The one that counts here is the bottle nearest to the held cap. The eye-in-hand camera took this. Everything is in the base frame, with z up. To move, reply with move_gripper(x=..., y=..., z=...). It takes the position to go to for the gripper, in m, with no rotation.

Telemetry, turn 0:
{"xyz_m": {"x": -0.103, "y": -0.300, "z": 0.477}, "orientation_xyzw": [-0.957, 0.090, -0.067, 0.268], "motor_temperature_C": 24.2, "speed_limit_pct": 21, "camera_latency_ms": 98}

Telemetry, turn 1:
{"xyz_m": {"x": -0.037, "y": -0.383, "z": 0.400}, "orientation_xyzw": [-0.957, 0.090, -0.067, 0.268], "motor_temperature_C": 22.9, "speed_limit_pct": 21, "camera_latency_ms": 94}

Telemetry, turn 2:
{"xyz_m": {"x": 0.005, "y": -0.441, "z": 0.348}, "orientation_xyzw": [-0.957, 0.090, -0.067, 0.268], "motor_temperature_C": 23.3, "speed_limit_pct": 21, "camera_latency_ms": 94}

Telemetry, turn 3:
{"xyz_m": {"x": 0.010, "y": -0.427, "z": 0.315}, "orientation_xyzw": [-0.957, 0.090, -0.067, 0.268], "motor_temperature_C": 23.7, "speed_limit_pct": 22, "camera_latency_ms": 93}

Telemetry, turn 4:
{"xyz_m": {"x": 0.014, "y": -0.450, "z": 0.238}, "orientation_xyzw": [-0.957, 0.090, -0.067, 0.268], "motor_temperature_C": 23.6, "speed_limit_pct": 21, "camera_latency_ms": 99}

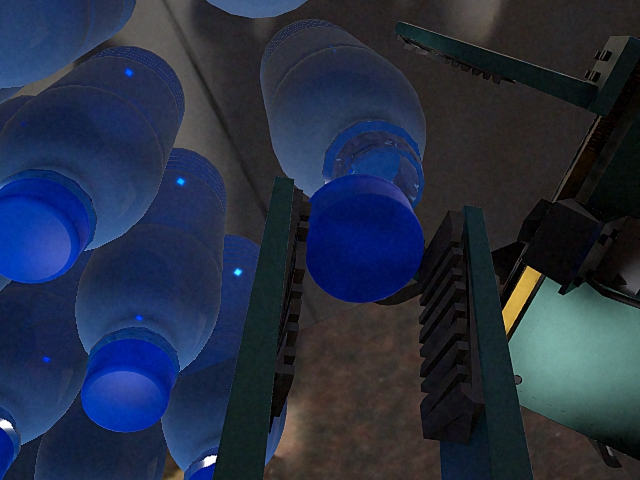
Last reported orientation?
[-0.957, 0.090, -0.067, 0.268]
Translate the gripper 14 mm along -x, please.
move_gripper(x=0.000, y=-0.450, z=0.238)
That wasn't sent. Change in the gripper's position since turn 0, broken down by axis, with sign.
{"x": 0.117, "y": -0.150, "z": -0.239}
